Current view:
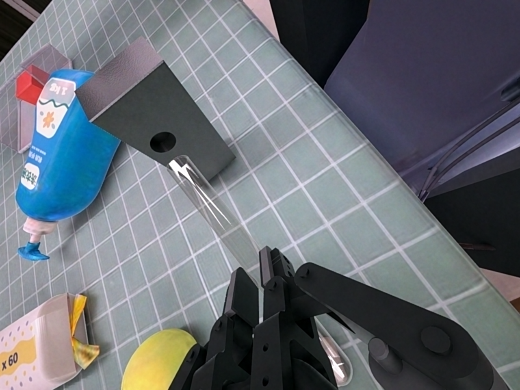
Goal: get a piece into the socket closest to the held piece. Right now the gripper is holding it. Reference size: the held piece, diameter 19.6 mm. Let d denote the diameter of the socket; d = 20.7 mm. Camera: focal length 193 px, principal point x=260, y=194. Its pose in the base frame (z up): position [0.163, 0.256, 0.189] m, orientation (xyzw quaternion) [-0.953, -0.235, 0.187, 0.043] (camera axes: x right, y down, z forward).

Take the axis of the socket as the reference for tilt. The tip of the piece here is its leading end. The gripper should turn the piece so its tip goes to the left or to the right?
So the tip goes to the right.

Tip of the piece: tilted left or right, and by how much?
Left by 4°

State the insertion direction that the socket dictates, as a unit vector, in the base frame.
[-0.93, 0.36, 0.00]

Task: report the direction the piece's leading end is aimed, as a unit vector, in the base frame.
[-0.89, 0.38, 0.25]

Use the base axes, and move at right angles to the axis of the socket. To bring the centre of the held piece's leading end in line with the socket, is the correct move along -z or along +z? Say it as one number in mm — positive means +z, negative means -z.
3.1

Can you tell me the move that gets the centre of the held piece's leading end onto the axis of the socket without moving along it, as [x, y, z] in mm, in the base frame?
[0.5, 1.4, 3.1]

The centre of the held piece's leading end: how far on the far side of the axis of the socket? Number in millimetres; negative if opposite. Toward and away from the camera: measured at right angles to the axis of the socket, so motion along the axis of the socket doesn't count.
3.5

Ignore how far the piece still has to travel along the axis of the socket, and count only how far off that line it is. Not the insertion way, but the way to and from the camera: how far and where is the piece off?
3.5 mm too far from the camera

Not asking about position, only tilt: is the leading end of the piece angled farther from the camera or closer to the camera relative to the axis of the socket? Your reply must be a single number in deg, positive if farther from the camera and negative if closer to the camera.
-14

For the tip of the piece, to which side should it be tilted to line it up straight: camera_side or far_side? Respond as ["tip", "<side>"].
["tip", "far_side"]

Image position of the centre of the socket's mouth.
x=163, y=142

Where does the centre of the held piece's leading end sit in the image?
x=177, y=163

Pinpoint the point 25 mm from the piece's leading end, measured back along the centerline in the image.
x=196, y=187

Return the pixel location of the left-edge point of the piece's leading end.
x=166, y=170

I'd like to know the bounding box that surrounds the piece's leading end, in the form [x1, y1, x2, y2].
[165, 154, 188, 171]

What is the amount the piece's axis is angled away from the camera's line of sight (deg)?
63

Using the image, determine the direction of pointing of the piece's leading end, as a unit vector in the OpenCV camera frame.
[-0.63, -0.77, 0.10]

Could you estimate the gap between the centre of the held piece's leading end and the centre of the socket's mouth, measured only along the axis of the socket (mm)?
22.5

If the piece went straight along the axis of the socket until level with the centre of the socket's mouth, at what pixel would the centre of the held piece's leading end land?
x=165, y=145
